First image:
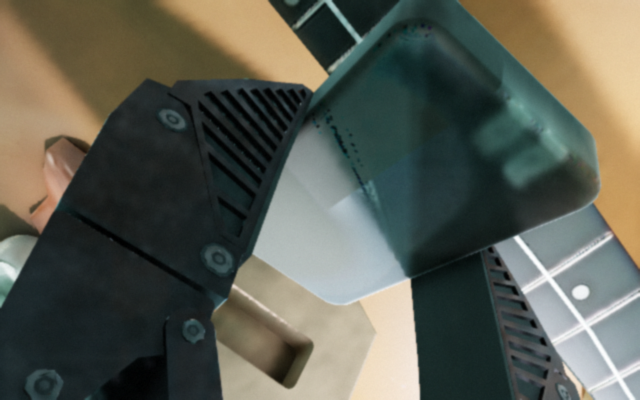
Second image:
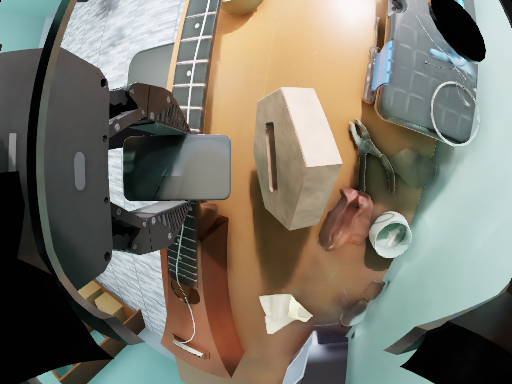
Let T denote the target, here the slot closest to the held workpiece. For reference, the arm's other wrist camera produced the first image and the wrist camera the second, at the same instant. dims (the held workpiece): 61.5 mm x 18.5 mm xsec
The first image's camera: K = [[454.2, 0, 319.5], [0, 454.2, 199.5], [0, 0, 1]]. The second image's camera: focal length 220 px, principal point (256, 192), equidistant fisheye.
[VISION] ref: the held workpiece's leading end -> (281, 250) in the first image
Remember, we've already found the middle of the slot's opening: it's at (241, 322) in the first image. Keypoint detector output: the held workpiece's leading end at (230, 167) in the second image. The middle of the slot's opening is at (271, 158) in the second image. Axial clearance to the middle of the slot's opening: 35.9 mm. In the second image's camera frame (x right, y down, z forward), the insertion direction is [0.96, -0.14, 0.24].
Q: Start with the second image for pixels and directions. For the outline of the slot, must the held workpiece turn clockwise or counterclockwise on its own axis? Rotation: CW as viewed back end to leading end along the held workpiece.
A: Clockwise
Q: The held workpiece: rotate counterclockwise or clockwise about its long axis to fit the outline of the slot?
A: Clockwise
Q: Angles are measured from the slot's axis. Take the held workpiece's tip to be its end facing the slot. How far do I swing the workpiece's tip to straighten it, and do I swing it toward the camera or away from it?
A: 3°, away from the camera
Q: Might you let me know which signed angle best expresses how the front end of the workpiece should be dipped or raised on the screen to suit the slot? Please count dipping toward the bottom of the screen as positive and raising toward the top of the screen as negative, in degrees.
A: -7°
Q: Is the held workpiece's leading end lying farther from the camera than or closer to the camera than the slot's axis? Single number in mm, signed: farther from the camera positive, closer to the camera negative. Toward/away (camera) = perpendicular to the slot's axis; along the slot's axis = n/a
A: 18.8
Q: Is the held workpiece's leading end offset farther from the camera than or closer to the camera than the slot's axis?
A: Farther
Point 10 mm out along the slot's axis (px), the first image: (249, 316)
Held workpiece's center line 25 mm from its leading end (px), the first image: (317, 226)
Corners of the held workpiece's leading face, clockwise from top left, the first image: (230, 192), (342, 269), (330, 306), (209, 227)
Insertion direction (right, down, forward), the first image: [-0.44, 0.44, 0.78]
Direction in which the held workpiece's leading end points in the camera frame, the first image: [-0.55, 0.41, 0.73]
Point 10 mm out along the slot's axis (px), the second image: (261, 159)
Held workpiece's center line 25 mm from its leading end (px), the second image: (204, 167)
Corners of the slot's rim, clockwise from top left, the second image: (265, 122), (273, 121), (278, 196), (269, 190)
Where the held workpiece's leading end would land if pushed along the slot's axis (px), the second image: (265, 163)
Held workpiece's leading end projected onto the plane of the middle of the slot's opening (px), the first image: (250, 279)
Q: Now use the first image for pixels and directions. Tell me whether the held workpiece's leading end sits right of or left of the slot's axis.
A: Right
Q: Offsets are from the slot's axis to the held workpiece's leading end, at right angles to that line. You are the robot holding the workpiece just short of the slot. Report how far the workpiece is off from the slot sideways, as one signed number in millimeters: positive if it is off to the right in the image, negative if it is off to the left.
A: +2.6 mm
